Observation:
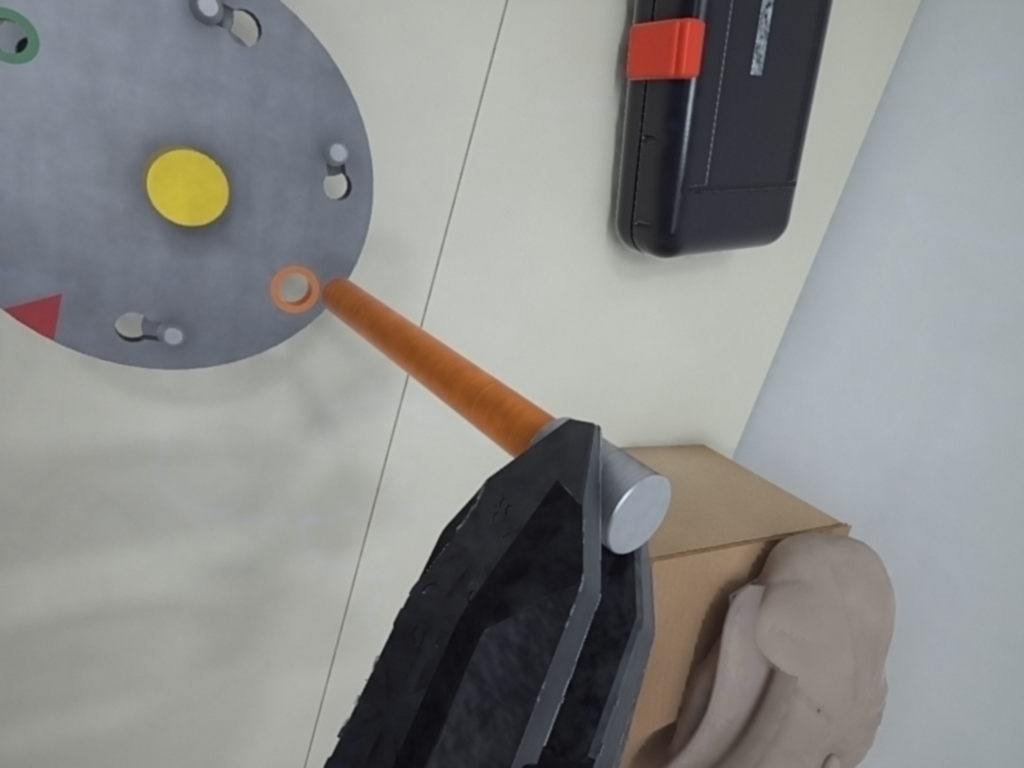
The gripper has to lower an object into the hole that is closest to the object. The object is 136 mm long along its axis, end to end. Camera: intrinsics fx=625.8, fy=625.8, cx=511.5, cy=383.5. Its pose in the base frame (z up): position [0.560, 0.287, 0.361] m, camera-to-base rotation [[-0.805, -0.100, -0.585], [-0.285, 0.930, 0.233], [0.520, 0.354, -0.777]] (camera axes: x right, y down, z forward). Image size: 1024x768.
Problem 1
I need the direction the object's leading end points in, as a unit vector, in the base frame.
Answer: [0.11, -0.03, -0.99]
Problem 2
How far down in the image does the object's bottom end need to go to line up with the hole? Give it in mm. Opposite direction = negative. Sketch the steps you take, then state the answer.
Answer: Leading end at (334, 292), hole at (295, 289)
Gap along the axis ≈ 41.8 mm
Pushed straight in, it lands at (301, 265)
Its miss has a component of 22.7 px up in the image
Scale that way ≈ 2.6 px/mm
Offset = 22.7 / 2.6 = 8.7 mm
Final answer: +8.7
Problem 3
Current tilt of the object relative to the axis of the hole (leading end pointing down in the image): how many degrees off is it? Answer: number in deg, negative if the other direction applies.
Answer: -4
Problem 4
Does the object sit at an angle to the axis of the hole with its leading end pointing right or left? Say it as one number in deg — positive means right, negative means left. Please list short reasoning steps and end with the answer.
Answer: Leading end at (334, 292)
50 mm back along its center line: (407, 345)
If it were straight, that would be at (391, 337)
The difference has a component of 16.4 px right
At about 3.56 px/mm, that's 16.4 / 3.56 = 4.6 mm
Its back end leans asin(4.6 / 50) = 5° that way, so its leading end points left
Final answer: -5
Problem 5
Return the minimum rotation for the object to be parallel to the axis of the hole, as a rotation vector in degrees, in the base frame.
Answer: [2, 6, 0]
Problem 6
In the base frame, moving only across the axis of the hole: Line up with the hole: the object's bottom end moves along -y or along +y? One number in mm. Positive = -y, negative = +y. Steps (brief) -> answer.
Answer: Move right ≈ -3.6 mm, along [-0.94, -0.33, 0.00]
Move down in the image ≈ 8.8 mm, along [-0.33, 0.94, 0.00]
y: -3.6 × -0.33 + 8.8 × 0.94 = 9.5 mm
Final answer: -9.5
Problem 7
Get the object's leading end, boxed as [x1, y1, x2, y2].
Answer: [320, 277, 348, 306]
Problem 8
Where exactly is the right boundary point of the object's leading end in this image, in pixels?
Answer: (348, 289)
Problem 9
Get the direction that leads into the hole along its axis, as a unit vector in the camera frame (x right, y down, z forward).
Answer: [-0.52, -0.35, 0.78]
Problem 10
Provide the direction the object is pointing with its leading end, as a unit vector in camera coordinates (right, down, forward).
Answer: [-0.60, -0.39, 0.70]
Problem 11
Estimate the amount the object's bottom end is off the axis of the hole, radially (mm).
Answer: 9.5 mm
